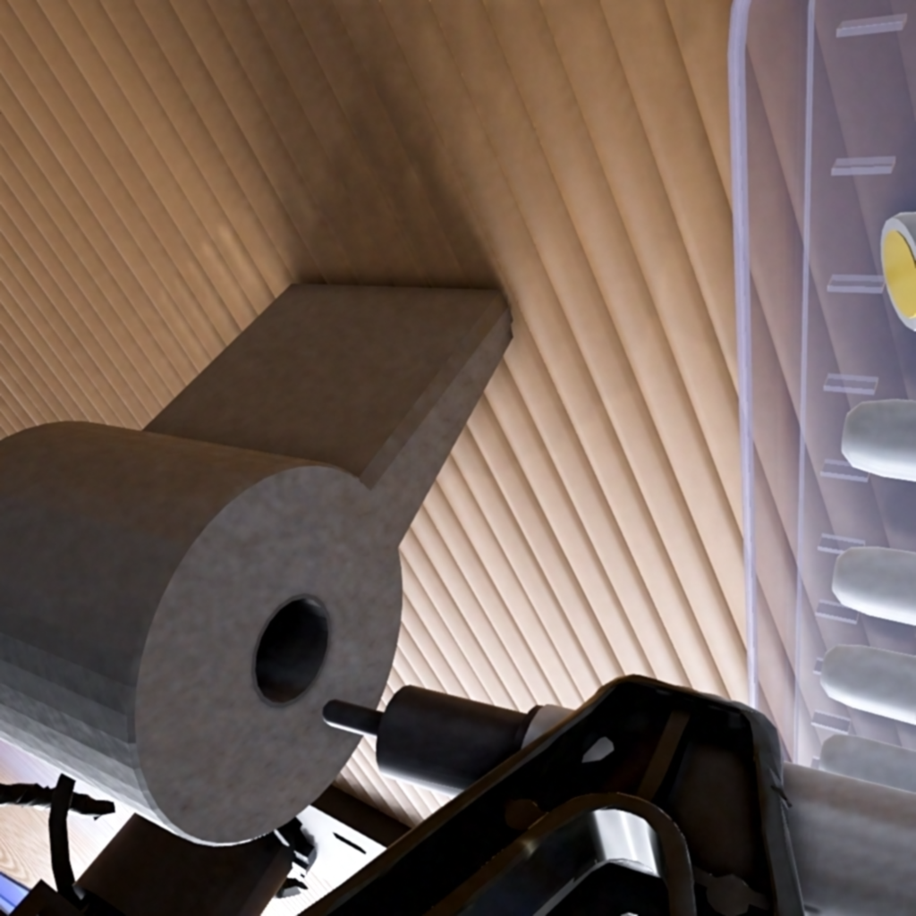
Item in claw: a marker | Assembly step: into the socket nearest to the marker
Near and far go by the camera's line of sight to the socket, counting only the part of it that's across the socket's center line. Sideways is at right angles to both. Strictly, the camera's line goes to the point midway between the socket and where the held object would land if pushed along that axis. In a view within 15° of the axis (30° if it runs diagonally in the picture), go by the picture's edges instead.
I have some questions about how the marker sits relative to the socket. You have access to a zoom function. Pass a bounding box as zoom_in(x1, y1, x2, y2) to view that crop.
zoom_in(80, 416, 580, 916)
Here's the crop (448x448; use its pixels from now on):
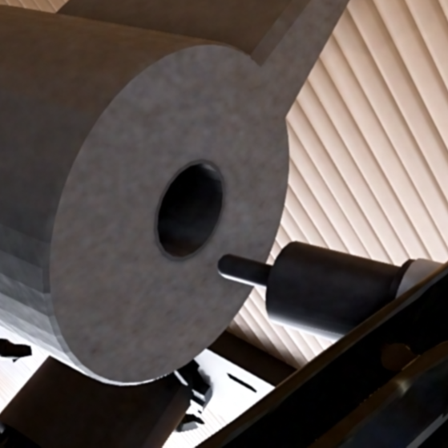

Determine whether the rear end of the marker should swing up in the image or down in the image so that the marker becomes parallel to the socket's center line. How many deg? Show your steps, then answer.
Leading end at (219, 263)
20 mm back along its center line: (371, 305)
If it were straight, that would be at (364, 317)
The difference has a component of 13.7 px up in the image
At about 9.95 px/mm, that's 13.7 / 9.95 = 1.4 mm
Its rear end leans asin(1.4 / 20) = 4° that way, so its leading end points down in the image
=> down, 4 deg

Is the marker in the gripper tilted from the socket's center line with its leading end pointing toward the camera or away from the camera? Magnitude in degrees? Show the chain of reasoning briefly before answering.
If it were straight, the marker would be seen about 55° from end-on
It's seen about 57° from end-on
Its rear end leans 57 - 55 = 2° away from the camera, so its leading end points toward the camera
=> toward, 2 deg

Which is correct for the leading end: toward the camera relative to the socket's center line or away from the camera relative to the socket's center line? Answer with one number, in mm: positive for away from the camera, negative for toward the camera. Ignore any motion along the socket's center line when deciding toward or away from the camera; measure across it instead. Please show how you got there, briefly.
Leading end at (219, 263), socket at (191, 210)
Gap along the axis ≈ 10.1 mm
Pushed straight in, it lands at (158, 240)
Its miss has a component of 20.2 px toward the camera
Scale that way ≈ 4.95 px/mm
Offset = 20.2 / 4.95 = 4.1 mm
=> -4.1

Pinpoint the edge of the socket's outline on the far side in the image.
(218, 220)

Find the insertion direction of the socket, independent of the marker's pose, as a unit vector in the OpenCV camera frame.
[-0.85, -0.13, 0.52]

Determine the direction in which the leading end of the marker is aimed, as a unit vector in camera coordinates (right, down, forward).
[-0.89, -0.09, 0.46]

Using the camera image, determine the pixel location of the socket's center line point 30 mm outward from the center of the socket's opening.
(392, 277)

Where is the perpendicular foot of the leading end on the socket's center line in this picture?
(251, 230)
